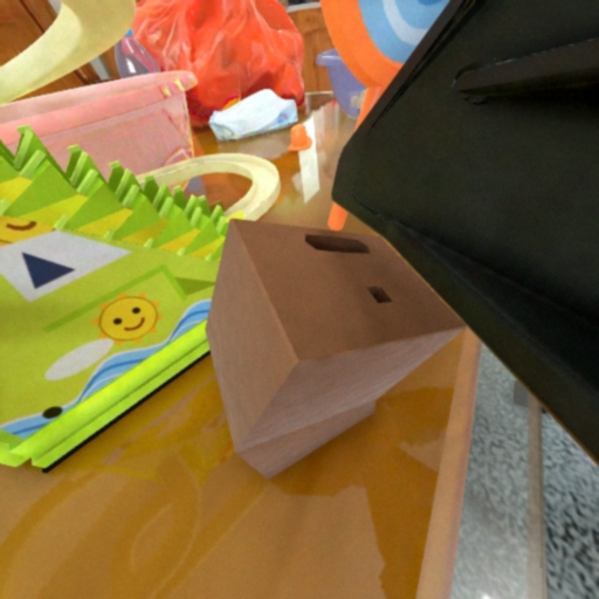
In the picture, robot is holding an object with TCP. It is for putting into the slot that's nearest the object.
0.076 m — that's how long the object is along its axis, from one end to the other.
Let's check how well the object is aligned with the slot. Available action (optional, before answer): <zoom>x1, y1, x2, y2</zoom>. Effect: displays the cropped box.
<zoom>210, 0, 580, 370</zoom>
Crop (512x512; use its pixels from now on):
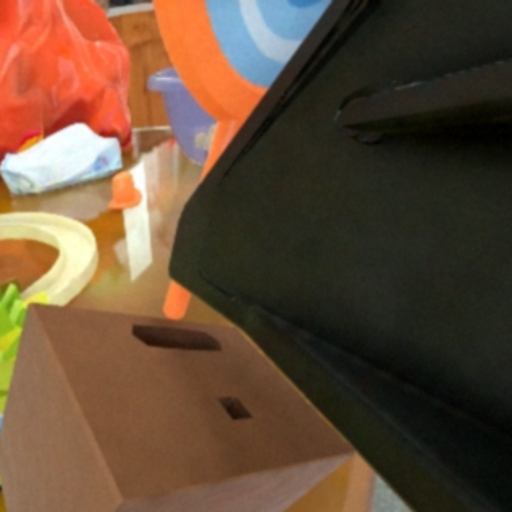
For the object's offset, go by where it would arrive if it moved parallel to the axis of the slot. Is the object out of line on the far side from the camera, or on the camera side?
On the far side from the camera, 2 mm.
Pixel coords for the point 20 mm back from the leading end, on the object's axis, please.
(203, 215)
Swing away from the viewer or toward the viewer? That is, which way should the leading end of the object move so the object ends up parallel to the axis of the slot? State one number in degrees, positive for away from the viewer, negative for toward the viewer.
+1.1
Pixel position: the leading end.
(171, 318)
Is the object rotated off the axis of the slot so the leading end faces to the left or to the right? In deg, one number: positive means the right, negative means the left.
+10.2
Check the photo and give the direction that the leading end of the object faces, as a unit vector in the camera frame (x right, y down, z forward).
[-0.21, 0.77, 0.60]
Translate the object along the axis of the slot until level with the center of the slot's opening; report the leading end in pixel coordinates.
(167, 326)
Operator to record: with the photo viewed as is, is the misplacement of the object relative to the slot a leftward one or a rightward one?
Leftward
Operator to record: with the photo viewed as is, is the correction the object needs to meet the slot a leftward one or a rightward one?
Rightward
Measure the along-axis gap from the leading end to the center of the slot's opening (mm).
2 mm
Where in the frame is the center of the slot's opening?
(179, 338)
